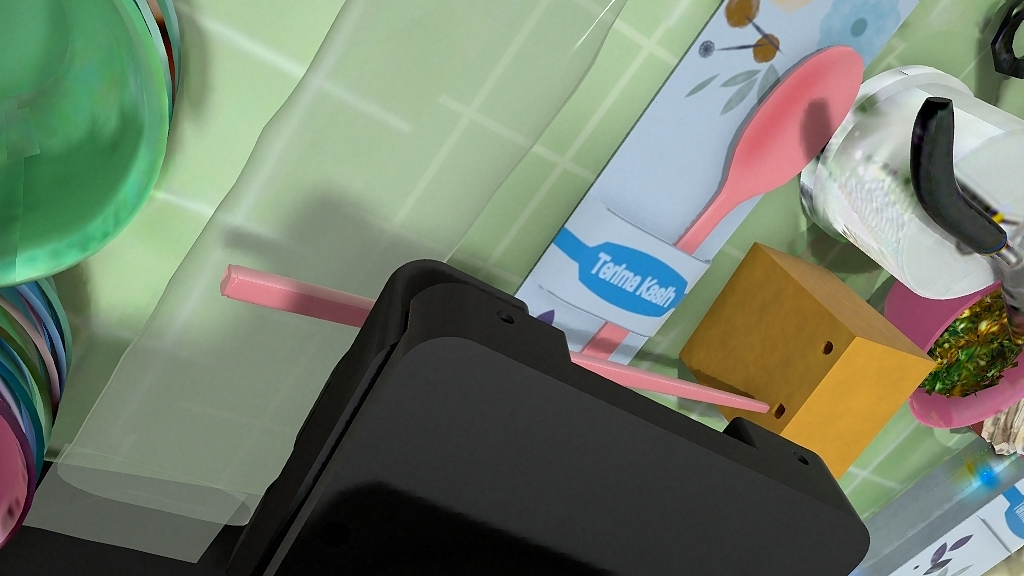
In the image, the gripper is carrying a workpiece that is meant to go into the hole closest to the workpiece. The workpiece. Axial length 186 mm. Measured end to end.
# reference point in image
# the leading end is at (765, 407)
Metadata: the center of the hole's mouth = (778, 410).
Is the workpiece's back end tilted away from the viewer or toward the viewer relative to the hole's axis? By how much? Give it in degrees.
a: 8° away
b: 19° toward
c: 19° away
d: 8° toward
d
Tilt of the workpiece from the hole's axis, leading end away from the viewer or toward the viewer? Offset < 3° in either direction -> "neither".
Away
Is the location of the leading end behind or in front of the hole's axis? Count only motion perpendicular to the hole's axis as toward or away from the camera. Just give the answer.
Behind
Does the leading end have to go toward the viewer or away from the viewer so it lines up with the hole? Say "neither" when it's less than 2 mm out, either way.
Toward
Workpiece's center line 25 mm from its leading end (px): (718, 396)
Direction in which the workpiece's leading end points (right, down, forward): [0.79, 0.23, 0.57]
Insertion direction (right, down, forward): [0.85, 0.25, 0.46]
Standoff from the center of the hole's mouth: 2.9 mm
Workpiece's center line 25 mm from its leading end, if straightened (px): (711, 394)
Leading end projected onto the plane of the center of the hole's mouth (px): (770, 409)
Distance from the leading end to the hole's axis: 3.5 mm
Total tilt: 8°
